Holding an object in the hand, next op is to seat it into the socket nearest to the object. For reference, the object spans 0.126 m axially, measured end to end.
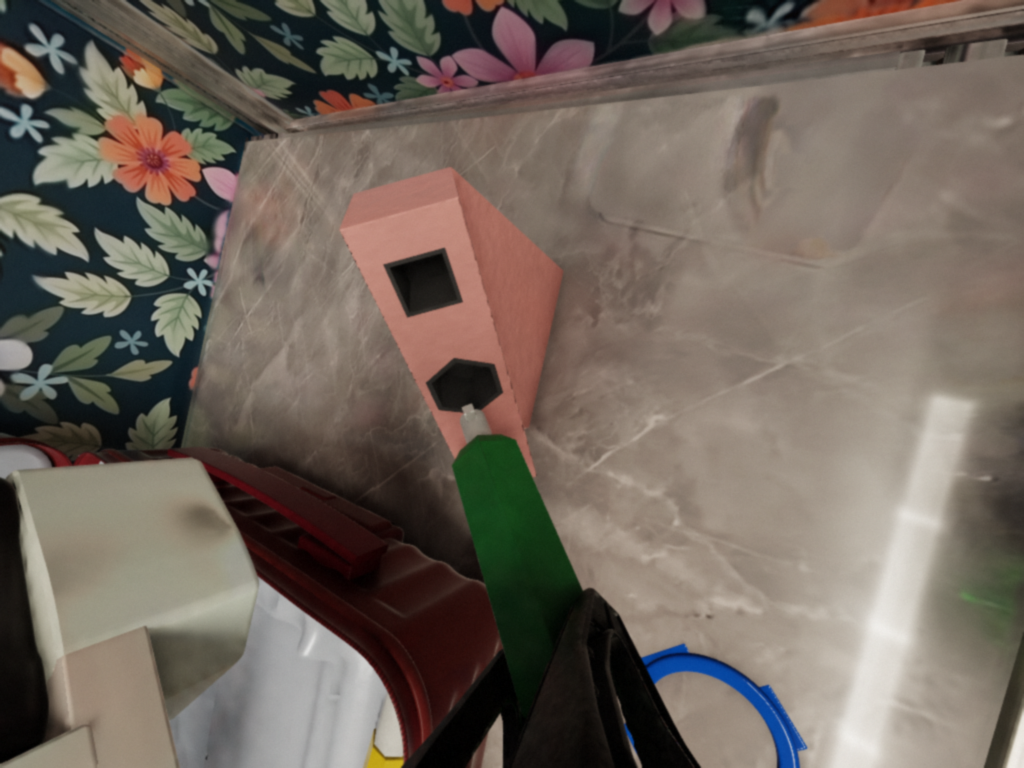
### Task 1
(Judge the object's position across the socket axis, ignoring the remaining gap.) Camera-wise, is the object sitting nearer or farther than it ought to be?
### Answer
farther

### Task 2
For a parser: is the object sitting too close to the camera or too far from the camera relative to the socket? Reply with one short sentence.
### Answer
It is too far from the camera.
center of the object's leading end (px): (472, 418)

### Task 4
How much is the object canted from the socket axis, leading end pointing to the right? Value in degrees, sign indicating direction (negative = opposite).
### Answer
-9.0

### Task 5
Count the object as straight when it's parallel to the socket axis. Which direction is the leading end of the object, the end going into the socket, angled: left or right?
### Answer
left

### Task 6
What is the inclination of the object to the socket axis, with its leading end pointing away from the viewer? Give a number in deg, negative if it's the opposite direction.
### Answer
-3.0

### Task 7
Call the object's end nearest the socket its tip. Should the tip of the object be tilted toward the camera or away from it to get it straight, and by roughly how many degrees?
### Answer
Away from the camera, 3.0°
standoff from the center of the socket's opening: 11.7 mm
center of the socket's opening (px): (465, 387)
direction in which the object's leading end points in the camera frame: [-0.33, -0.66, 0.68]
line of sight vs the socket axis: 41.6°

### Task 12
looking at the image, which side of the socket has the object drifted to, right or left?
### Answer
right

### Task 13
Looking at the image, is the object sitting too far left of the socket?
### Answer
No
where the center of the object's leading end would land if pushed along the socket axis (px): (469, 400)
